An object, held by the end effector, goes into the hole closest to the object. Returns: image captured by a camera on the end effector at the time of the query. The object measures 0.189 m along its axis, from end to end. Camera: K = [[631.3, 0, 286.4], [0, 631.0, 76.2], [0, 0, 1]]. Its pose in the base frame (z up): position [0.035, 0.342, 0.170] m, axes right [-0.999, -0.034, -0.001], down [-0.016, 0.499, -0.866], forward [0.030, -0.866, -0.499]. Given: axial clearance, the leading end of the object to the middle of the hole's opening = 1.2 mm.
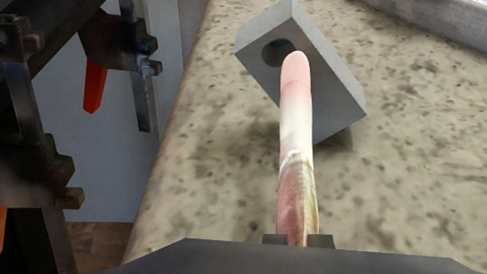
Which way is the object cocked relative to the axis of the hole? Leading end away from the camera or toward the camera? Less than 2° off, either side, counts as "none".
none

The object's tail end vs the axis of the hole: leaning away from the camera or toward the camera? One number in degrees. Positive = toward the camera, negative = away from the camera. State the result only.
-1

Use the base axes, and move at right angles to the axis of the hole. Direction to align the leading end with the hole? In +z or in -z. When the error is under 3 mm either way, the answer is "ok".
ok

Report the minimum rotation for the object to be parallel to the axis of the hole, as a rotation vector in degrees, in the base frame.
[1, 0, 0]

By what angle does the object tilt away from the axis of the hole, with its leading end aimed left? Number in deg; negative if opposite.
0

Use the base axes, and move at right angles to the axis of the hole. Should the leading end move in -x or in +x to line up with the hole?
+x

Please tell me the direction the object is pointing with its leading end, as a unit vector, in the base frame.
[0.02, -1.00, 0.02]

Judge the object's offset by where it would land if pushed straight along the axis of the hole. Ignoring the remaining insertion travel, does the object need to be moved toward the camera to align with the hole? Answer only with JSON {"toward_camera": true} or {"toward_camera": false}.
{"toward_camera": true}
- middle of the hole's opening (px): [278, 52]
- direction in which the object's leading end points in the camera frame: [0.01, -0.51, 0.86]
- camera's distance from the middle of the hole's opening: 26.7 cm
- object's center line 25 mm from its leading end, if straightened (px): [295, 87]
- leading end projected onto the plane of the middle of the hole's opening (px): [295, 55]
